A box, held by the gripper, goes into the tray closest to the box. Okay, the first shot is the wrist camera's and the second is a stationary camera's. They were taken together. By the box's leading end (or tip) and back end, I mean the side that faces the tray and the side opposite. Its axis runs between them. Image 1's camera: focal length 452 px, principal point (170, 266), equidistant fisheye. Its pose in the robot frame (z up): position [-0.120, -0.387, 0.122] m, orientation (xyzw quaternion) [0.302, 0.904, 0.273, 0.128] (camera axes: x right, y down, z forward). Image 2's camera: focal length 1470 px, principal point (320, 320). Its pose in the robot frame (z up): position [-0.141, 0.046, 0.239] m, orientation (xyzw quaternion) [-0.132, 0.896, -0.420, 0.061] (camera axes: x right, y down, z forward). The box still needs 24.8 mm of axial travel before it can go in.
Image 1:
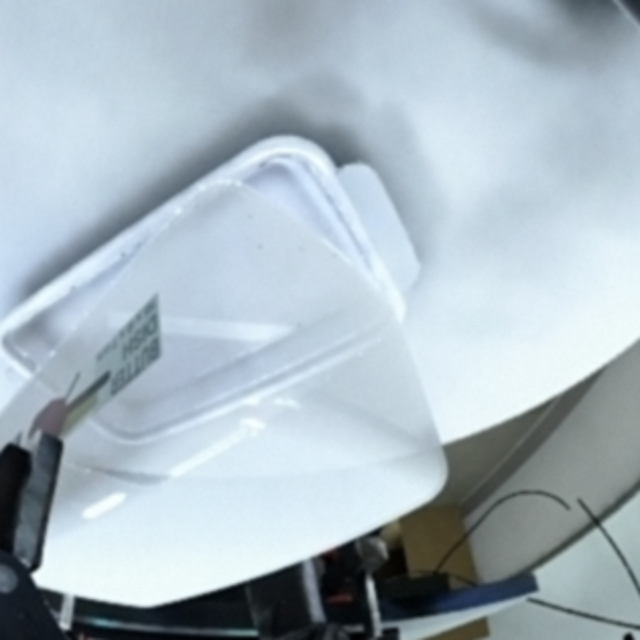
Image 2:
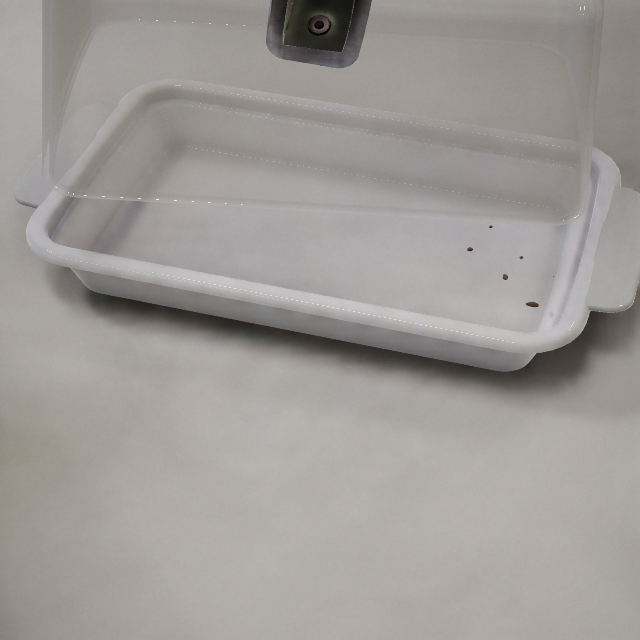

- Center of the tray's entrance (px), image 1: (189, 338)
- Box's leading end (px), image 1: (174, 387)
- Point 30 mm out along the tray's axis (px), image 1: (185, 398)
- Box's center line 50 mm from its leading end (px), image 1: (176, 519)
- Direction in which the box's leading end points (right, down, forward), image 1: [-0.01, -0.58, 0.81]
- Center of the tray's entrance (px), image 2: (330, 194)
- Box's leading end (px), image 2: (320, 114)
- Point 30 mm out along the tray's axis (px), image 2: (331, 105)
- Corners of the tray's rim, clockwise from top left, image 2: (148, 79), (611, 153), (561, 339), (27, 238)
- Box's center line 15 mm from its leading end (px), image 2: (322, 69)
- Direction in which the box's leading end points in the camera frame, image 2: [-0.03, 0.72, 0.69]
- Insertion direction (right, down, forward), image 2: [0.00, 0.77, 0.64]
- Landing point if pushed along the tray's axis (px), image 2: (320, 187)
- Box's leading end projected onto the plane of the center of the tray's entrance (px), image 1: (177, 339)
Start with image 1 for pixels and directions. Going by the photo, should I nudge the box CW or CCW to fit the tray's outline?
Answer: Nudge it 13.8° CW.
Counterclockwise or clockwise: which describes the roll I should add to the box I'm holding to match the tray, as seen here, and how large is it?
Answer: Clockwise, 13.8°.
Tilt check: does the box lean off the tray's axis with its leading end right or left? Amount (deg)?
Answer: Left, 4.3 degrees
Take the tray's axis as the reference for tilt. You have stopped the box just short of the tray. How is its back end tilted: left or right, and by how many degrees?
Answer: Right, 4.3°
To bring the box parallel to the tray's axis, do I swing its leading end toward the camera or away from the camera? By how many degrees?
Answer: Away, 0.5 degrees
